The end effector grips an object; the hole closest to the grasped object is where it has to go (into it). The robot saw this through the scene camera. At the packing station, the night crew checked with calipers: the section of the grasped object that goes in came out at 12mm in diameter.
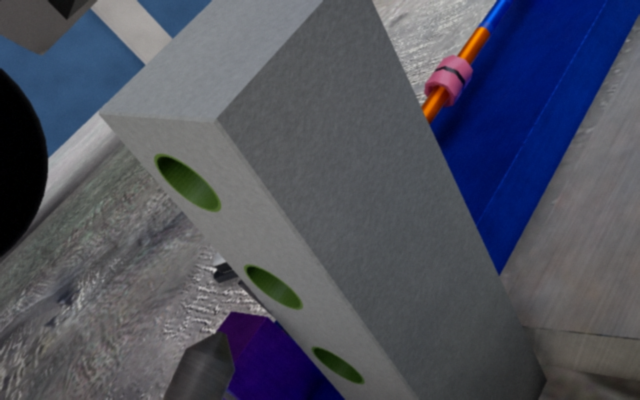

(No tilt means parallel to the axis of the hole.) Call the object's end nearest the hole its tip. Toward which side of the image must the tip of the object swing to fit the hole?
Right
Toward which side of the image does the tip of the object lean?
Left
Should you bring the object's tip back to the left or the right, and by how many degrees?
The right, 13°
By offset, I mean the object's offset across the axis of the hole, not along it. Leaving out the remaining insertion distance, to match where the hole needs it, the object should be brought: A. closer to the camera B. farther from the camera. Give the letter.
A
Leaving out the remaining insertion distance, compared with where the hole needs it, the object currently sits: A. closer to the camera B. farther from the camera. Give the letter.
B
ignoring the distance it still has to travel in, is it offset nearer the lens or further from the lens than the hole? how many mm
further from the lens, 9 mm
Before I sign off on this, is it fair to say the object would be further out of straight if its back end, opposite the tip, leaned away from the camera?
Yes
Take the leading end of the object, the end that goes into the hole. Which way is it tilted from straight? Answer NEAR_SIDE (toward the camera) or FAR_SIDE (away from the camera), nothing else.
NEAR_SIDE
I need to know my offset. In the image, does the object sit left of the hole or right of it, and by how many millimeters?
Left of it, 3 mm
